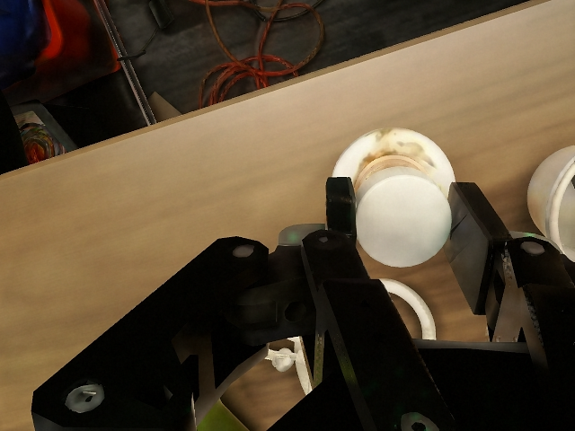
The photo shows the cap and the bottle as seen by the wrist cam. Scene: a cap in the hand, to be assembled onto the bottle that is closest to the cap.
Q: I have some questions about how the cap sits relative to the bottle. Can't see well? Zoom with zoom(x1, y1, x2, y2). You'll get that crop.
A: zoom(340, 150, 500, 310)
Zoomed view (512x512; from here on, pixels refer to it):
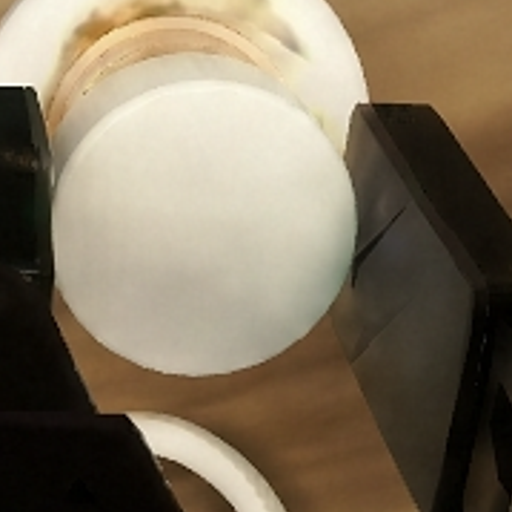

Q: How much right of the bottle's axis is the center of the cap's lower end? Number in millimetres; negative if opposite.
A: 0.5

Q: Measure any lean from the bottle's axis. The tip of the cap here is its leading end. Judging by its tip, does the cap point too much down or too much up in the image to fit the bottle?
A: up

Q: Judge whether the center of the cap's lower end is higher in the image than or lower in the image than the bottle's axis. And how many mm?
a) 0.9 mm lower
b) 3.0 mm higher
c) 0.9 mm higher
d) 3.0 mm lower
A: d

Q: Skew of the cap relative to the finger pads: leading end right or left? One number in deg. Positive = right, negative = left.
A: 1

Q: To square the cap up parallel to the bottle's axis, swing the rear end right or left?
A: Left

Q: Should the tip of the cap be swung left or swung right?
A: It should be swung right.

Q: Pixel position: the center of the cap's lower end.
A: (184, 199)

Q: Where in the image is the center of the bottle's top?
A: (176, 154)

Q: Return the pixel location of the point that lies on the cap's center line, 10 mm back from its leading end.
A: (200, 228)

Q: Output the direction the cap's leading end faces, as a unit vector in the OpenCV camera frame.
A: [0.04, -0.26, 0.96]

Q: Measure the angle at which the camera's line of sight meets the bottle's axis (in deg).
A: 7

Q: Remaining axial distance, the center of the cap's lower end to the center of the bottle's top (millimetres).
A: Can't tell exactly when looking along the axis: roughly 0 to 12 mm. A side view would help.

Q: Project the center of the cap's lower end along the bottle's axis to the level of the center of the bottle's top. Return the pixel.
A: (181, 186)
